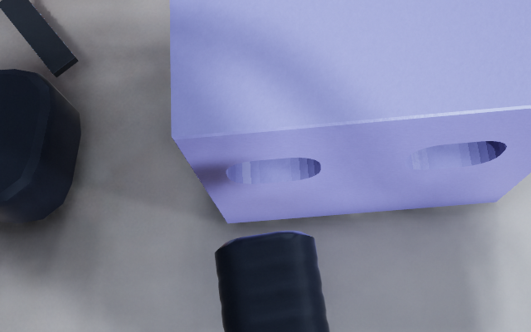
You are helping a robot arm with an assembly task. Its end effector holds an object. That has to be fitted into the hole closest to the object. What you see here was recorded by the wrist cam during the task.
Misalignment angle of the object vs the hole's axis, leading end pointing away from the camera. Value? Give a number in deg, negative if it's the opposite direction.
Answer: 4

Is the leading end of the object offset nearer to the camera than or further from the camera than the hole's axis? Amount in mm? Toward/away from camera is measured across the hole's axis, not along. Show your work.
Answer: Leading end at [264, 242], hole at [273, 171]
Gap along the axis ≈ 24.1 mm
Pushed straight in, it lands at [259, 163]
Its miss has a component of 8.8 px nearer to the camera
Scale that way ≈ 1.01 px/mm
Offset = 8.8 / 1.01 = 8.7 mm
Answer: 8.7 mm nearer

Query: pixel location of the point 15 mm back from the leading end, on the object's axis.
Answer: [271, 294]
